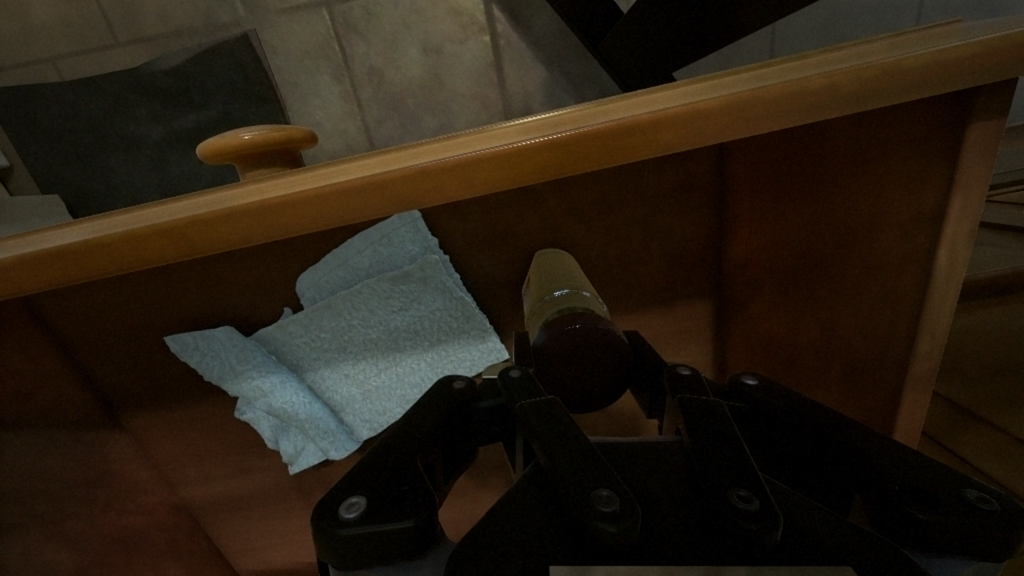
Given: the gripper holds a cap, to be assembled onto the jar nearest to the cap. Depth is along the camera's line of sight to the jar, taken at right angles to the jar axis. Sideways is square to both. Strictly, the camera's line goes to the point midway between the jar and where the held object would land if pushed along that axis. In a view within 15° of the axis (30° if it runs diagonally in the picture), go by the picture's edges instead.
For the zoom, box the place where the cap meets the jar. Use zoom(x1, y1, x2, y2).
zoom(460, 240, 640, 420)
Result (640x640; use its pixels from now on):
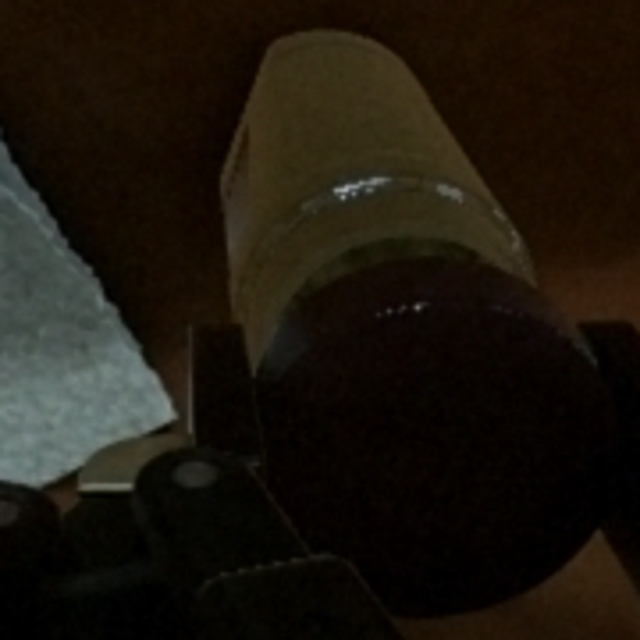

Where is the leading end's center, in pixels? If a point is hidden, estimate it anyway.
[417, 414]

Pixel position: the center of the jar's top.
[402, 358]

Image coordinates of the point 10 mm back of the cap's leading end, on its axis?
[432, 460]

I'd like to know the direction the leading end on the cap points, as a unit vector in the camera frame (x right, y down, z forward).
[-0.01, -0.37, 0.93]

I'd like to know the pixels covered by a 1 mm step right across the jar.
7.8

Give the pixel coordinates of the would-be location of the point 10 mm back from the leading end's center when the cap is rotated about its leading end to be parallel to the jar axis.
[433, 459]

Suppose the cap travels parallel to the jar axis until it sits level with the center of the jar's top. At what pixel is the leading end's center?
[407, 386]

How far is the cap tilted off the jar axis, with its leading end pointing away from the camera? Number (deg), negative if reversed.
-1

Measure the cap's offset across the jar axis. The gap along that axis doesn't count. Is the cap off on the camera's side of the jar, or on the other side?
the other side

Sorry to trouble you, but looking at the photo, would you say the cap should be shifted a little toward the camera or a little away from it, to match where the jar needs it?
toward
